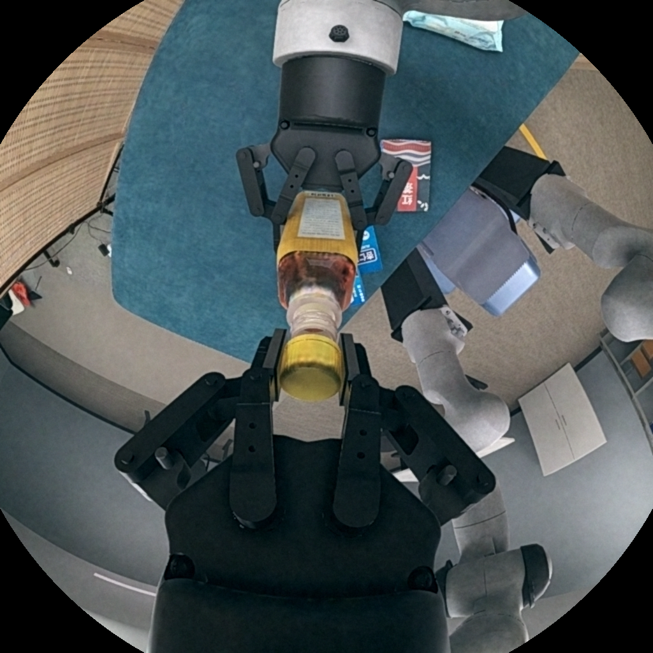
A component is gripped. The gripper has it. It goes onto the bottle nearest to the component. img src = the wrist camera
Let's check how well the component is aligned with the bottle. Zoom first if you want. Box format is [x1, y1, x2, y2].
[260, 310, 370, 420]
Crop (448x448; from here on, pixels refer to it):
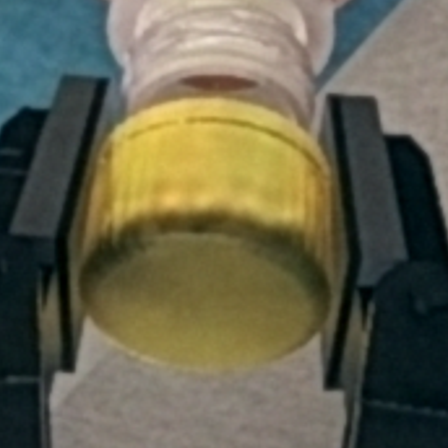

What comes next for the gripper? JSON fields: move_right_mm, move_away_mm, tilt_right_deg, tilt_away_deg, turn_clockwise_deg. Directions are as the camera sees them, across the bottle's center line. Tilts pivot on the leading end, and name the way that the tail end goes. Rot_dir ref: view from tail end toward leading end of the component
{"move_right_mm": 0.2, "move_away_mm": -2.0, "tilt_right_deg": 1, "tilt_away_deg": 2, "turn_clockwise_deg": 0}

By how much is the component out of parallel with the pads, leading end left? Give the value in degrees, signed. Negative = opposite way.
0
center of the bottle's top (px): (216, 130)
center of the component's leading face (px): (212, 178)
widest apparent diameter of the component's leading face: 234 px
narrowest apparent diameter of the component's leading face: 155 px
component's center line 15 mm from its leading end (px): (206, 269)
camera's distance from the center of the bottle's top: 14.2 cm
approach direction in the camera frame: [0.00, -0.70, 0.71]
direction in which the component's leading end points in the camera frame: [0.01, -0.67, 0.74]
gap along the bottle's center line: 7 mm
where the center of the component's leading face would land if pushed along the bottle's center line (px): (214, 140)
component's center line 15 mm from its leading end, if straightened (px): (208, 272)
